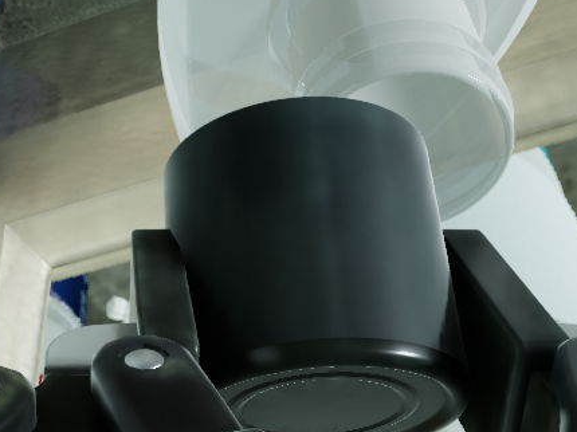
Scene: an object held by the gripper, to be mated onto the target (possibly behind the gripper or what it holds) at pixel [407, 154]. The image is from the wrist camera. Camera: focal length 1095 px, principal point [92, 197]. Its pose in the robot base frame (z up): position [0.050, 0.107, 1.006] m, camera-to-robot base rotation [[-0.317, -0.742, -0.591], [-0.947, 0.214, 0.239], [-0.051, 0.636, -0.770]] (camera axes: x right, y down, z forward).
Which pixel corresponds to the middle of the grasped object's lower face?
[292, 171]
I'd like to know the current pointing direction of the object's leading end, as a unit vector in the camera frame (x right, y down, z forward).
[0.00, -0.85, 0.52]
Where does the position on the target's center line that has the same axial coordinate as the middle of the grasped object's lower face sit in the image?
[415, 185]
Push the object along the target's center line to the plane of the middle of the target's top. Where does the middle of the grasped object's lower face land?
[288, 141]
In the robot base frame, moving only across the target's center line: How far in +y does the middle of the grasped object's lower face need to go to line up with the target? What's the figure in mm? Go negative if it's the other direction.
-18
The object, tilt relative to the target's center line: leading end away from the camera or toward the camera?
toward
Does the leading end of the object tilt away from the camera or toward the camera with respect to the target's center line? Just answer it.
toward
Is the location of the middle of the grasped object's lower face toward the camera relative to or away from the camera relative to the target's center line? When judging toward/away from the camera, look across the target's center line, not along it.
toward
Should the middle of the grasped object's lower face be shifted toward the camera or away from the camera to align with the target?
away
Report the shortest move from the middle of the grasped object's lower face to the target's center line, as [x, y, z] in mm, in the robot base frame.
[-8.2, -18.2, 0.0]
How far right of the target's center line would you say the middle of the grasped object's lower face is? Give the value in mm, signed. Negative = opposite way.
-18
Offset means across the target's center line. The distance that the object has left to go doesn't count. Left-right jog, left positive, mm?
-18 mm
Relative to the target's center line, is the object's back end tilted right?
no
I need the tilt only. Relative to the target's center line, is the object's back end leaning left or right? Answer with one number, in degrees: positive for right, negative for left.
-3
